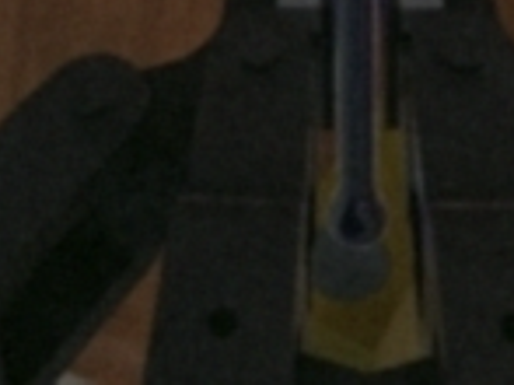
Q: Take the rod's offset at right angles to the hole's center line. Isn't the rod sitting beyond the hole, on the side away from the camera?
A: No
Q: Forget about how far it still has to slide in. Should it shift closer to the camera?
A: No
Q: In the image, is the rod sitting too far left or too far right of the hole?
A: Right
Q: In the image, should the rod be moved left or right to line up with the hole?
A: Left
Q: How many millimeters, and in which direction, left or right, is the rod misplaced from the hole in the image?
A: 2 mm, right
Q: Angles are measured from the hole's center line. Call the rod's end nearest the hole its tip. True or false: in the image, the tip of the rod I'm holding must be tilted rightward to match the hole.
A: False
